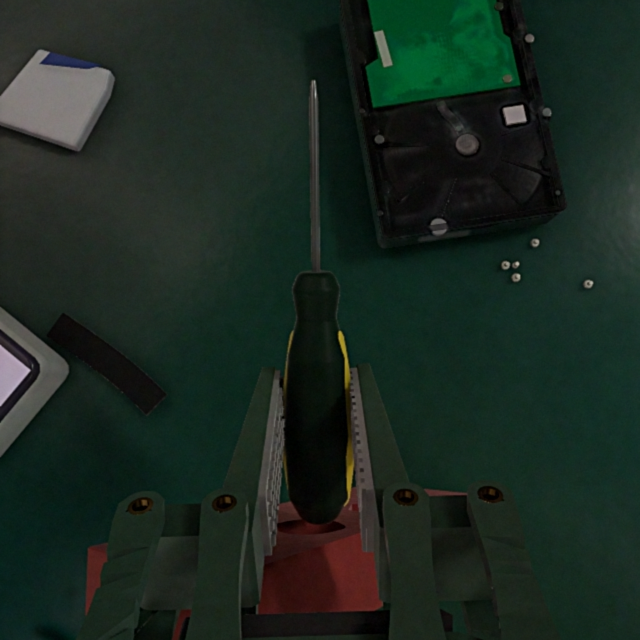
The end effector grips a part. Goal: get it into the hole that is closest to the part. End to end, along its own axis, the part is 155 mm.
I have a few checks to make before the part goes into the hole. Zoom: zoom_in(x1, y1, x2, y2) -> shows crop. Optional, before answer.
zoom_in(170, 240, 500, 570)
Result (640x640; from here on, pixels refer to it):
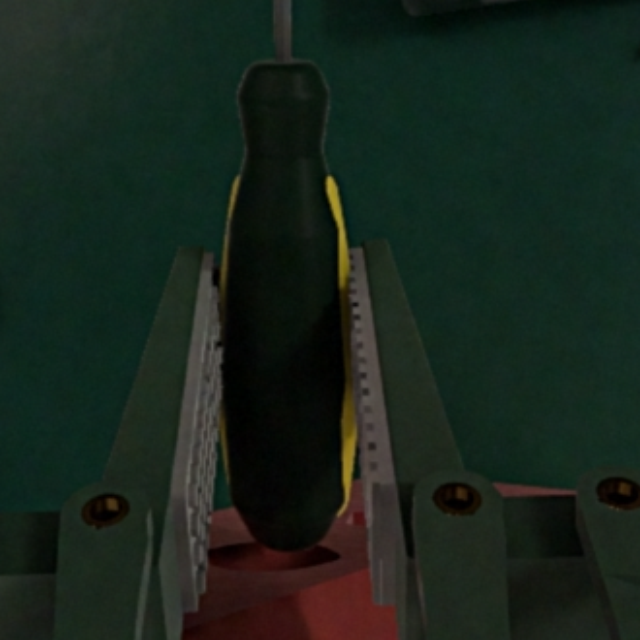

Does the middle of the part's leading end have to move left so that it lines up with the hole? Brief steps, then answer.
Leading end at (289, 540), hole at (268, 555)
Gap along the axis ≈ 2.4 mm
Pushed straight in, it lands at (289, 552)
Its miss has a component of 20.7 px right
Scale that way ≈ 5.19 px/mm
Offset = 20.7 / 5.19 = 4.0 mm
Answer: Yes

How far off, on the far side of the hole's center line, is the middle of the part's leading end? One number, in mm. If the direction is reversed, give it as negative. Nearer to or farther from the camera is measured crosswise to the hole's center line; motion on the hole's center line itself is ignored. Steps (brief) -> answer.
Leading end at (289, 540), hole at (268, 555)
Gap along the axis ≈ 2.4 mm
Pushed straight in, it lands at (289, 552)
Its miss has a component of 2.0 px away from the camera
Scale that way ≈ 1.18 px/mm
Offset = 2.0 / 1.18 = 1.7 mm
Answer: +1.7

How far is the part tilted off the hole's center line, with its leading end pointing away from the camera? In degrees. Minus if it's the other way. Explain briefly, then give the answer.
If it were straight, the part would be seen about 78° from end-on
It's seen about 60° from end-on
Its rear end leans 78 - 60 = 18° toward the camera, so its leading end points away from the camera
Answer: +18
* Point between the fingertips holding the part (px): (285, 305)
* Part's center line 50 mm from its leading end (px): (286, 292)
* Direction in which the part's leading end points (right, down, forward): [0.01, 0.98, 0.19]
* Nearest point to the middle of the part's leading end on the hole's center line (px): (268, 542)
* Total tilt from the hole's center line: 18 degrees
